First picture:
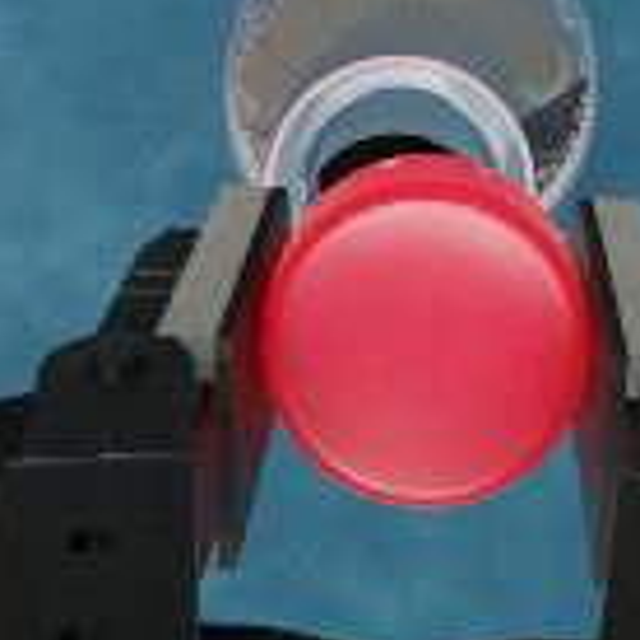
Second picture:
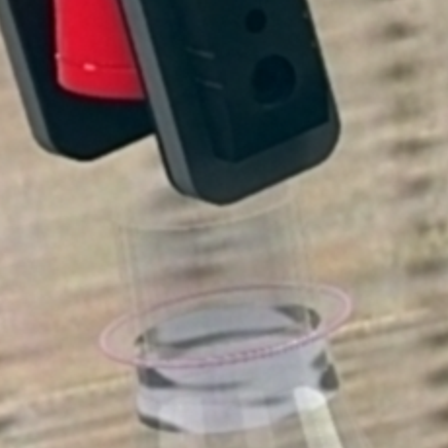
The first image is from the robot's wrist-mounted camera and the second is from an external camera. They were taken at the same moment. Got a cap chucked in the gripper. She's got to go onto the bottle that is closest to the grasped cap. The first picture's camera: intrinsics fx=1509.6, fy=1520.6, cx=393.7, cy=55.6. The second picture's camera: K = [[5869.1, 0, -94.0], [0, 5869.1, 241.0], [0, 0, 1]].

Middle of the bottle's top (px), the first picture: (396, 227)
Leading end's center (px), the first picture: (426, 306)
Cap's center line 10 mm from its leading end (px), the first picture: (425, 331)
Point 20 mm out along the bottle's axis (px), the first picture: (390, 284)
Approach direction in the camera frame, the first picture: [0.03, -0.17, 0.99]
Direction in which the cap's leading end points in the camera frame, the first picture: [0.03, -0.06, 1.00]
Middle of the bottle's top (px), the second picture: (206, 199)
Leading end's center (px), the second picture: (179, 73)
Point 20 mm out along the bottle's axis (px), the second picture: (182, 50)
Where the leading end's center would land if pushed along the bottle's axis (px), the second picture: (201, 210)
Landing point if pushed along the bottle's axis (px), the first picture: (428, 253)
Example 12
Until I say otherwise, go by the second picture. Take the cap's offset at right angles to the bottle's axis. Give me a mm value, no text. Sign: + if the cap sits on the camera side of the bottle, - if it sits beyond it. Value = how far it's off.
4.5
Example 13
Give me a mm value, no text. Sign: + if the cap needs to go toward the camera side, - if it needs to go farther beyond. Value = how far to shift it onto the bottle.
-4.5
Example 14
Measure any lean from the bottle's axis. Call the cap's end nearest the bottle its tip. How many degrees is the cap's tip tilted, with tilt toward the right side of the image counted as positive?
-5°
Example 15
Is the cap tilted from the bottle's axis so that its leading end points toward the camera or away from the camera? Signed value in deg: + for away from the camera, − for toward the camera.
-3
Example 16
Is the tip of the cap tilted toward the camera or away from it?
toward
